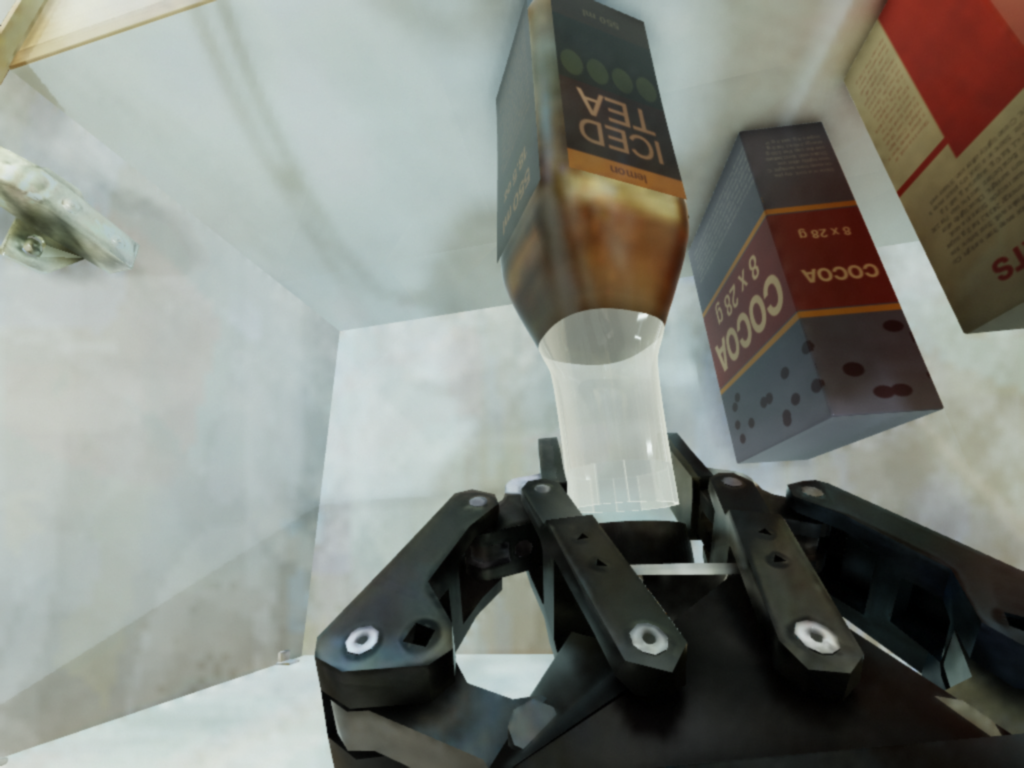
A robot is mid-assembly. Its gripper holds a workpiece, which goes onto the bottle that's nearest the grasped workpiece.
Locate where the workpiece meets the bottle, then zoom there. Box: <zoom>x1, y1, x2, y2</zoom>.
<zoom>540, 440, 740, 640</zoom>
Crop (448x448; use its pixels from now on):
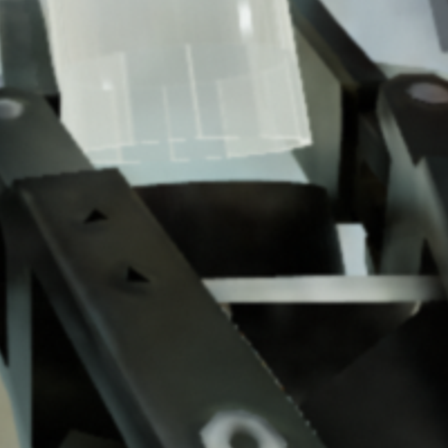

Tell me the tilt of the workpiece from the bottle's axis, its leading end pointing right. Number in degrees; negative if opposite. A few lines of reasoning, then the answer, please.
Leading end at [183, 200]
10 mm back along its center line: [192, 272]
If it were straight, that would be at [192, 272]
The difference has a component of 0.0 px left
At about 7.12 px/mm, that's 0.0 / 7.12 = 0.0 mm
Its tail end leans asin(0.0 / 10) = 0° that way
Final answer: 0

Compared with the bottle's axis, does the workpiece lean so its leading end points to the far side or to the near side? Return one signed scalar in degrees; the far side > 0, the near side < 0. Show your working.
If it were straight, the workpiece would be seen about 88° from end-on
It's seen about 84° from end-on
Its tail end leans 88 - 84 = 4° to the near side, so its leading end points to the far side
Final answer: 4

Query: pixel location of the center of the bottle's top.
[184, 151]

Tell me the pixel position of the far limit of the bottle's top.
[185, 160]

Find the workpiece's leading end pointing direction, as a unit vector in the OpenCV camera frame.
[-0.02, -0.90, 0.43]

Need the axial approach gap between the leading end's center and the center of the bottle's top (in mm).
6.4 mm

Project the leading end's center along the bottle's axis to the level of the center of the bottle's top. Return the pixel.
[178, 155]
